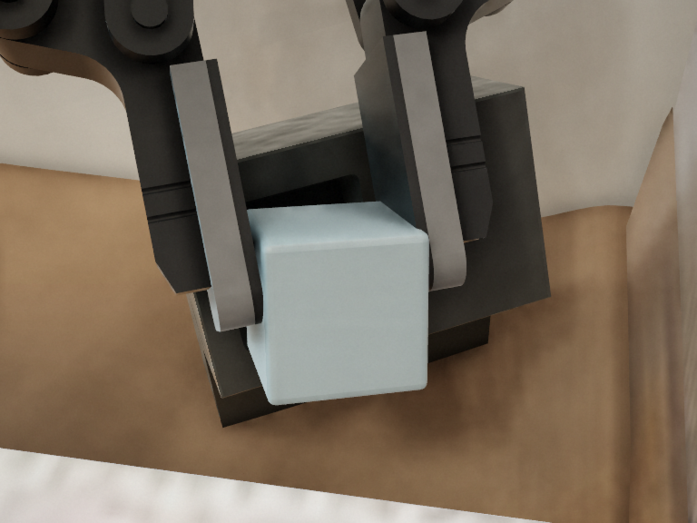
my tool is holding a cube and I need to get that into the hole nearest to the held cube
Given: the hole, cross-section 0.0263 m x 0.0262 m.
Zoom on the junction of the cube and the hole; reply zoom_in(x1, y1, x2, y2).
zoom_in(140, 70, 460, 390)
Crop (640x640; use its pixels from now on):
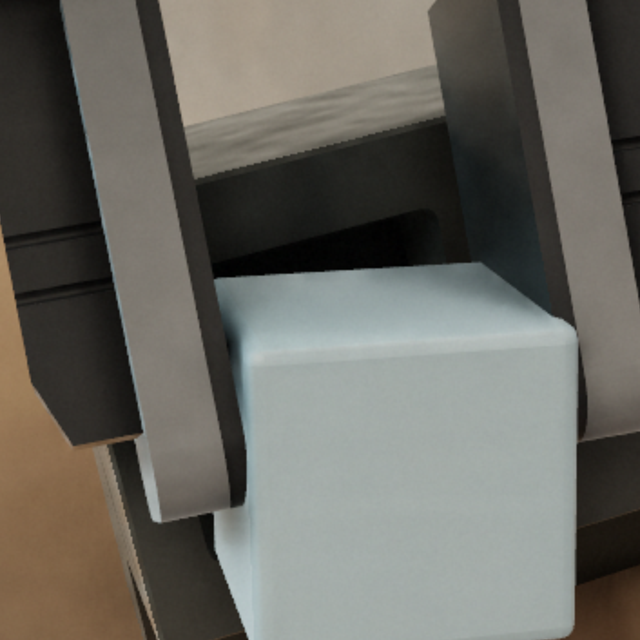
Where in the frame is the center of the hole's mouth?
x=322, y=387
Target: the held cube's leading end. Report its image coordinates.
x=351, y=408
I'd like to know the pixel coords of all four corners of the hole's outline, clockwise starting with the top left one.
x=139, y=282, x=435, y=204, x=489, y=482, x=211, y=565
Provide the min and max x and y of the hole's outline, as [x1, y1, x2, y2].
[139, 204, 489, 565]
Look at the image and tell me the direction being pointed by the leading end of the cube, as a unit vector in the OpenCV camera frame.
[-0.23, -0.26, 0.94]
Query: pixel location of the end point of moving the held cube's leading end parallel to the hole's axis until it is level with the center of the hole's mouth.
x=329, y=382
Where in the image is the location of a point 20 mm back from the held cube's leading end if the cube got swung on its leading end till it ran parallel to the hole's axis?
x=419, y=486
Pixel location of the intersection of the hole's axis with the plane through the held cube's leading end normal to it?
x=344, y=413
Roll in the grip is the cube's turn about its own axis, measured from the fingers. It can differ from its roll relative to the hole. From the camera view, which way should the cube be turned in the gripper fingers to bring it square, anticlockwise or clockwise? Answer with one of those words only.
anticlockwise
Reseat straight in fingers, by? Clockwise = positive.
-6°
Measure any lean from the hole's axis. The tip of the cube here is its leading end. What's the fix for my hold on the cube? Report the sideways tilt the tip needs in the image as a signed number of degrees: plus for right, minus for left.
-3°
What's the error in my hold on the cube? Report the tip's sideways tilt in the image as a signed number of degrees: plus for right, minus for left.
3°
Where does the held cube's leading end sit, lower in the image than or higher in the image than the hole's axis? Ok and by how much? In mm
Higher, 0.3 mm
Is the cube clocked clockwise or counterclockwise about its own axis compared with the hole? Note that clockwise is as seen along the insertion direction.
Clockwise
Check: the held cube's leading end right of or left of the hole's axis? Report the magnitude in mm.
Right, 0.6 mm
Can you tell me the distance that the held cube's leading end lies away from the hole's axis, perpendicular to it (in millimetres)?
0.7 mm
